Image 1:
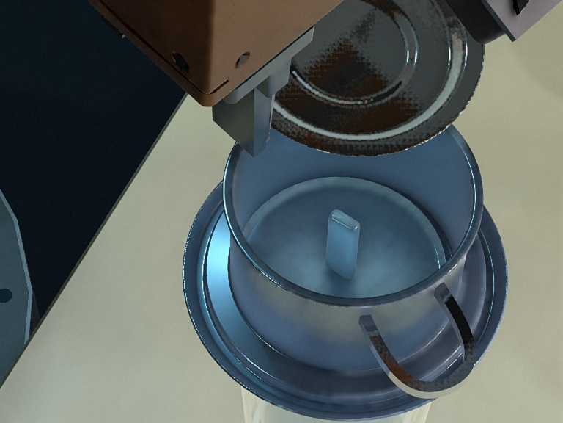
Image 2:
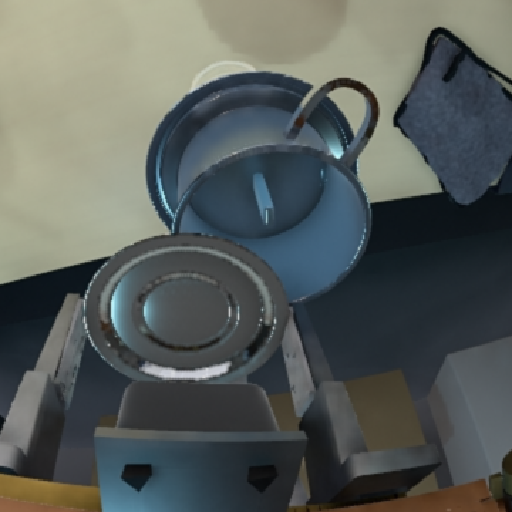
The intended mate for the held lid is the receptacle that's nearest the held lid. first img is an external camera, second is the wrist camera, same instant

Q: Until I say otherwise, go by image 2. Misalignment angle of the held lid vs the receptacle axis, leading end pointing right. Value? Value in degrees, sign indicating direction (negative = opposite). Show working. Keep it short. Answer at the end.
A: Leading end at (185, 312)
10 mm back along its center line: (185, 330)
If it were straight, that would be at (185, 333)
The difference has a component of 0.5 px right
At about 2.83 px/mm, that's 0.5 / 2.83 = 0.2 mm
Its rear end leans asin(0.2 / 10) = 1° that way, so its leading end points left
=> -1
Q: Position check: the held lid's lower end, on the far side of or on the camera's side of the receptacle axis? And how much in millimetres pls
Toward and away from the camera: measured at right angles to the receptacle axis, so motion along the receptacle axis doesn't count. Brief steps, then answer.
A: Image 2: leading end at (185, 312), receptacle at (274, 240)
Image 1: leading end at (348, 48), receptacle at (353, 190)
Let g be the gap along the axis, d the offset away from image 2's camera, and s the offset to the right in image 2
s ≈ -34.1 mm
In image 2 it looks 16.6 mm out along the axis: 0.62 g + 0.76 d + 0.16 s = 16.6
In image 1 it looks -5.1 mm across the axis (right is positive): -0.89 d - 0.46 s = -5.1
Solving: g = 6.9 mm, d = 23.4 mm
=> far side, 23.4 mm
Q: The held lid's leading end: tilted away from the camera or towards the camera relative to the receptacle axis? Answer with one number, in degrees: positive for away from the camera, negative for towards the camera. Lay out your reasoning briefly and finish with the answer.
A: Leading end at (185, 312)
10 mm back along its center line: (185, 330)
If it were straight, that would be at (185, 333)
The difference has a component of 2.5 px towards the camera
At about 1.84 px/mm, that's 2.5 / 1.84 = 1.4 mm
Its rear end leans asin(1.4 / 10) = 8° that way, so its leading end points away from the camera
=> 8
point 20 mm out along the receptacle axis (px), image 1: (356, 150)
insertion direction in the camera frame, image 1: [-0.01, 0.50, 0.86]
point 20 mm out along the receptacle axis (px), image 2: (285, 280)
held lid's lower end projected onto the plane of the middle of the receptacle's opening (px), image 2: (185, 298)
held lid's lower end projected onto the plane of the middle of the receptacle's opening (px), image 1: (346, 63)
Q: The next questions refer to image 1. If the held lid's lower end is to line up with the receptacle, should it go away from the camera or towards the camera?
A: towards
